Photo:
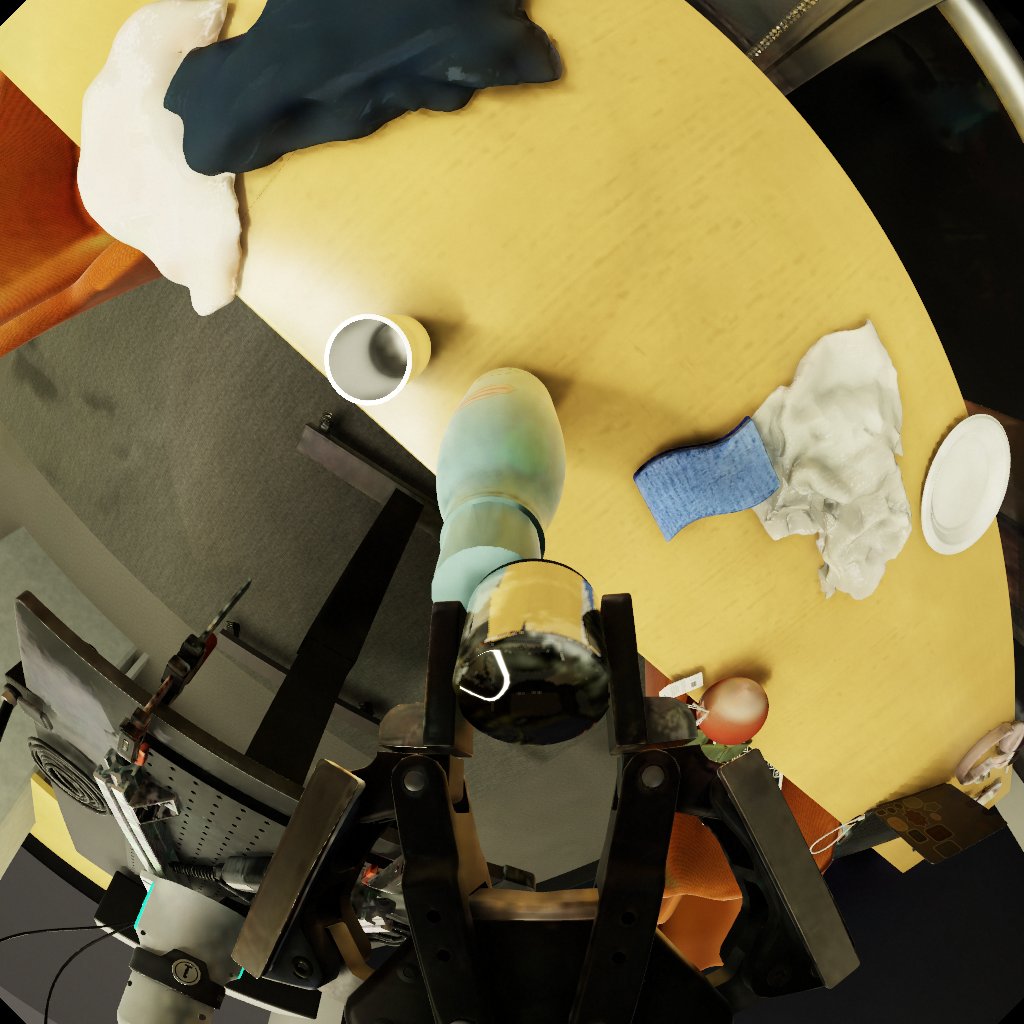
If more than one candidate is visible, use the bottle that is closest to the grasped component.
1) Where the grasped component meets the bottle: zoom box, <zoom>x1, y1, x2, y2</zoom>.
<zoom>340, 430, 710, 800</zoom>
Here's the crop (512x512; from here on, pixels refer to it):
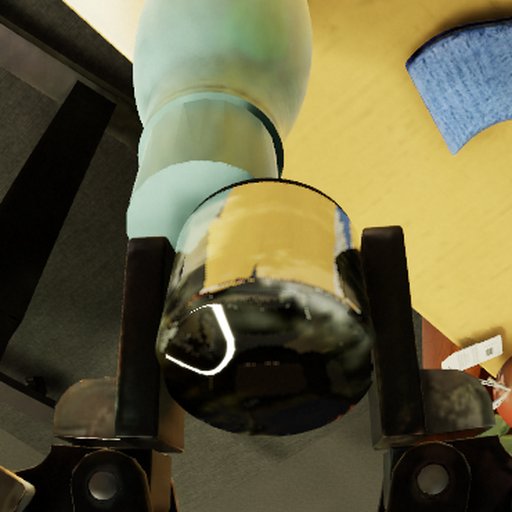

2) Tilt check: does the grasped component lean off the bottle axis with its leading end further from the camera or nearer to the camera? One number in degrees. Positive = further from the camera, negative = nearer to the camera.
-1

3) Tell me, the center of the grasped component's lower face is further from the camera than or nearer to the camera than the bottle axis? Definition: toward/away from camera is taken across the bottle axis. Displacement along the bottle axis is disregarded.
further

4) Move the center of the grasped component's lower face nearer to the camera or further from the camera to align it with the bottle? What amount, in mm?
nearer, 4 mm

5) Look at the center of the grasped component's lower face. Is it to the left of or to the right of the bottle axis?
right

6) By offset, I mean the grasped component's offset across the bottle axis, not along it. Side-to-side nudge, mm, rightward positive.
-13 mm

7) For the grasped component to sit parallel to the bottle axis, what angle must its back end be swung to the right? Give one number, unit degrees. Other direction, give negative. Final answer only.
1

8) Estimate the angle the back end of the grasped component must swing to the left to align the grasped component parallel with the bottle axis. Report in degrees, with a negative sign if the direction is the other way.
-1
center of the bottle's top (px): [204, 230]
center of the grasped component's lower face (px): [268, 253]
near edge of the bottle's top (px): [204, 160]
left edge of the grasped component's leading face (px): [180, 249]
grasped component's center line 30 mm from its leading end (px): [269, 359]
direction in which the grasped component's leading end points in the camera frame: [0.04, -0.42, 0.91]
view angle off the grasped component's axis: 37°
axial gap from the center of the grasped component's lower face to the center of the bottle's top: 2 mm
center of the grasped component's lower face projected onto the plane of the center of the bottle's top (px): [268, 246]
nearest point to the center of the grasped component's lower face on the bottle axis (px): [203, 236]
